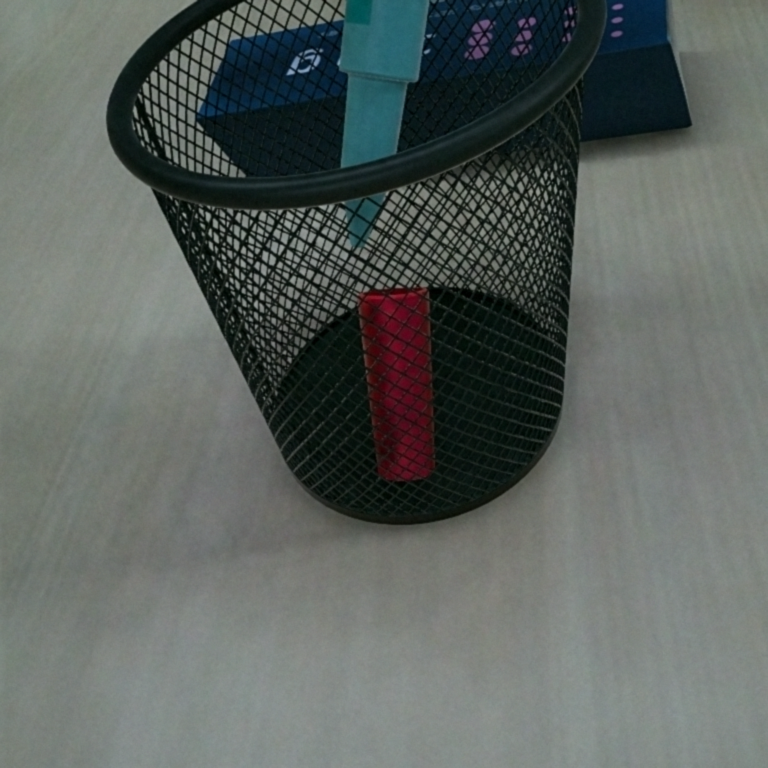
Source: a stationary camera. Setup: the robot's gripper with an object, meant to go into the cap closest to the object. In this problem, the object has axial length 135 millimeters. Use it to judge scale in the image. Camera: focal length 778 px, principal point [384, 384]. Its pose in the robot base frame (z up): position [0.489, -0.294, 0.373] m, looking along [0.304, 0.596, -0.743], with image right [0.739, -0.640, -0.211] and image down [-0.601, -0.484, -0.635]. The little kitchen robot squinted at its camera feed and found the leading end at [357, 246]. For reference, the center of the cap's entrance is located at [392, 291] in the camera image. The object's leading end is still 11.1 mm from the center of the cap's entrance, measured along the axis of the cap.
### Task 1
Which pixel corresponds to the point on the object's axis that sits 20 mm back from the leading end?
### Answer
[369, 153]
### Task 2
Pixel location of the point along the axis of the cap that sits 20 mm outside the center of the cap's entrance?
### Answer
[385, 202]
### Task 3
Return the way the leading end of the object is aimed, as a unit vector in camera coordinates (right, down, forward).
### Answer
[-0.13, 0.91, 0.38]
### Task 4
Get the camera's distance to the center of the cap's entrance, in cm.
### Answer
18.0 cm
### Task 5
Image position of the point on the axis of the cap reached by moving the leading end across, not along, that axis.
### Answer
[388, 242]
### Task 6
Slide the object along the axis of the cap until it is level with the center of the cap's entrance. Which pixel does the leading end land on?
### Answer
[361, 296]
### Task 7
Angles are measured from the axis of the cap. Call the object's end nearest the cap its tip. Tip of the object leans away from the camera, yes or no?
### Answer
Yes
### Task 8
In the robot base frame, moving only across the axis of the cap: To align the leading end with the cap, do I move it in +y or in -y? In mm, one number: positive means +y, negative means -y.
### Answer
0
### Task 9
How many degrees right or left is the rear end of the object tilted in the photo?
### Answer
12° right.
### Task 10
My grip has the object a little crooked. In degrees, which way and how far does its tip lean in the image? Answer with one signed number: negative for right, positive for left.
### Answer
12°
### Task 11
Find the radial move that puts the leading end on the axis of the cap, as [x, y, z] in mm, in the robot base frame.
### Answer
[7.9, -0.3, -4.3]
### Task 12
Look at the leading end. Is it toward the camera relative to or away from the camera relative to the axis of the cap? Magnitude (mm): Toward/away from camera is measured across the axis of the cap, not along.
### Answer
Toward, 6 mm
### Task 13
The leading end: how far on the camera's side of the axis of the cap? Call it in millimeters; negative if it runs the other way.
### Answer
+6
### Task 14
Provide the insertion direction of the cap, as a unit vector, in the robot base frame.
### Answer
[-0.45, -0.38, -0.80]
